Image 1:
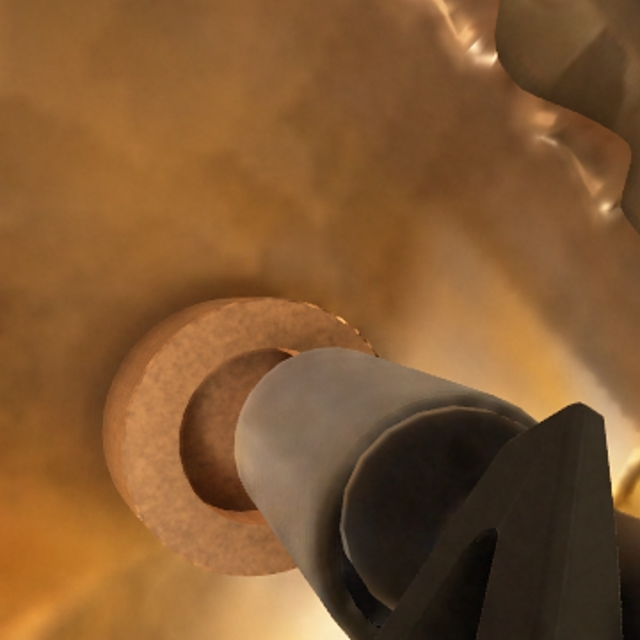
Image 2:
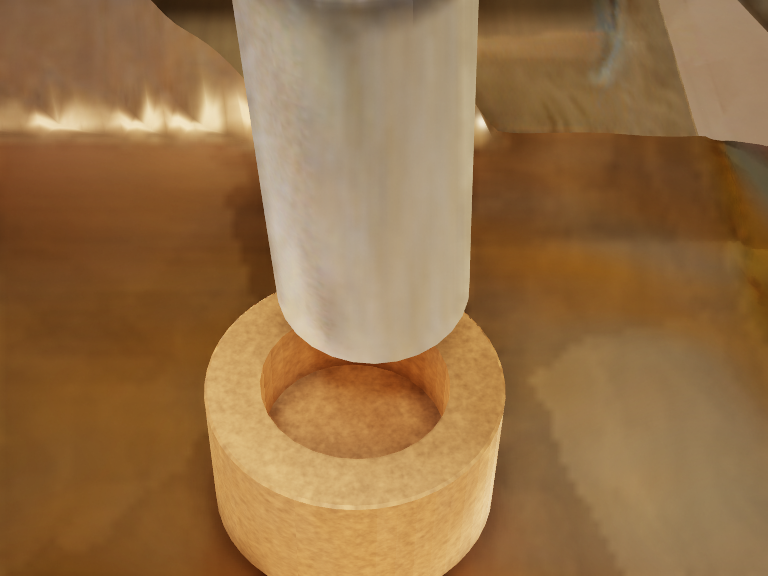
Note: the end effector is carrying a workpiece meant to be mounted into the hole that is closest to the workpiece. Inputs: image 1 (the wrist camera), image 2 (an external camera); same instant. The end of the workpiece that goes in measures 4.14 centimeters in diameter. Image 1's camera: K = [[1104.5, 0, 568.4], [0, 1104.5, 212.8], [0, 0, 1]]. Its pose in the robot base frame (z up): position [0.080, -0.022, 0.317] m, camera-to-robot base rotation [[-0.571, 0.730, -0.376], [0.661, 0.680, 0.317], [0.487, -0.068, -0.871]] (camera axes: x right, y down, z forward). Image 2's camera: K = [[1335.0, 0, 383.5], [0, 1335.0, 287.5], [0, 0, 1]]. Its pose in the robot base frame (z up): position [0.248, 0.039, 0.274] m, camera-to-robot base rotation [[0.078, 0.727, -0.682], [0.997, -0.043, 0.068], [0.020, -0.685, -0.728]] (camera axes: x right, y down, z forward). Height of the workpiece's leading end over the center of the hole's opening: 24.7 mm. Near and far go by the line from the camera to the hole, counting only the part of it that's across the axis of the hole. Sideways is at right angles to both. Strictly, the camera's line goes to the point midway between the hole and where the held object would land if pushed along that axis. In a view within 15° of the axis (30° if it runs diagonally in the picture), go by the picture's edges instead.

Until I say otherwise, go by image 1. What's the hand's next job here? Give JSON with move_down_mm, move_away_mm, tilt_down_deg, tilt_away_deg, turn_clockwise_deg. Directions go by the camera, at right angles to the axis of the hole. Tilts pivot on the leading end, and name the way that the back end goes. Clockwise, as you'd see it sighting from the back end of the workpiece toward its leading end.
{"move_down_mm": 4.4, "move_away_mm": -5.6, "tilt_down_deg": -5, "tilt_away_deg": 3, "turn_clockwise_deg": 0}
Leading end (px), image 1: (326, 437)
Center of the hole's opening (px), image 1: (268, 435)
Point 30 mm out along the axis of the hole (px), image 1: (302, 450)
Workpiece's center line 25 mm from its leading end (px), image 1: (351, 457)
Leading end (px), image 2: (373, 285)
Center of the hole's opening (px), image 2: (355, 381)
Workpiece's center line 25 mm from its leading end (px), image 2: (371, 208)
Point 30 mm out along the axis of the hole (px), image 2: (355, 289)
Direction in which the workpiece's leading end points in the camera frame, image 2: [0.00, 0.61, 0.79]
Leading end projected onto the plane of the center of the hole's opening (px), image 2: (371, 360)
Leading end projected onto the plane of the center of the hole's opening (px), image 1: (296, 426)
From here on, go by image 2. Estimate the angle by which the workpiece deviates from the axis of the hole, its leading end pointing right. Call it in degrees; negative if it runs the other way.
+1
